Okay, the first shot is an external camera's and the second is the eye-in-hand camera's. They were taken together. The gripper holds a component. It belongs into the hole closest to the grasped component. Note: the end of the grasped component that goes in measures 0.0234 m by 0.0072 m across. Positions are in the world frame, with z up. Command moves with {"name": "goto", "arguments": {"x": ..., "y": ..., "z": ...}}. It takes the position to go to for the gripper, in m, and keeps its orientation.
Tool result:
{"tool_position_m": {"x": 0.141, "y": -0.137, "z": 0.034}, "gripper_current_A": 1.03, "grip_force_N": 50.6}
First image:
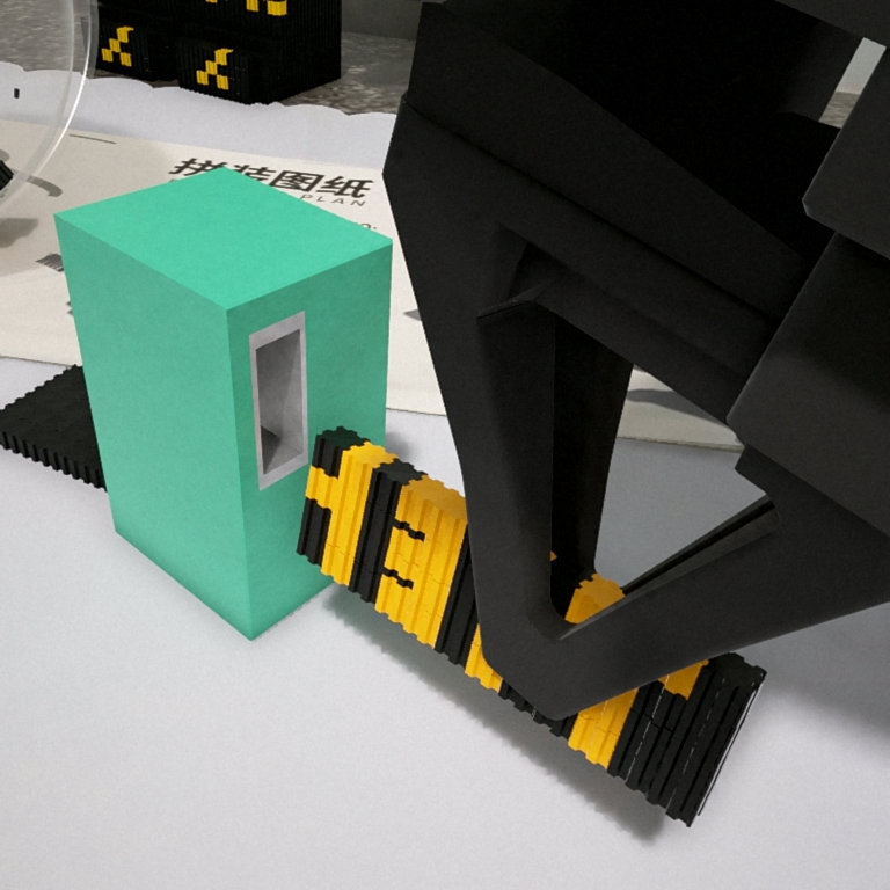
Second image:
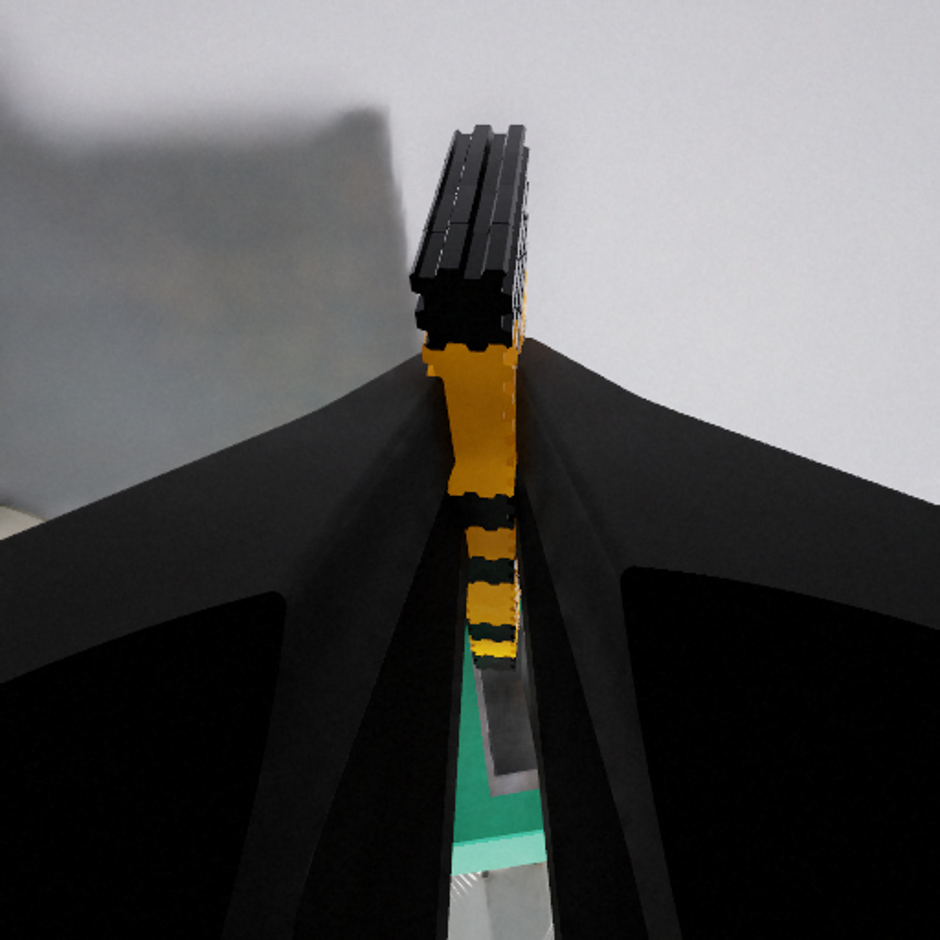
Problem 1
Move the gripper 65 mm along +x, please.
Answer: {"name": "goto", "arguments": {"x": 0.206, "y": -0.137, "z": 0.034}}
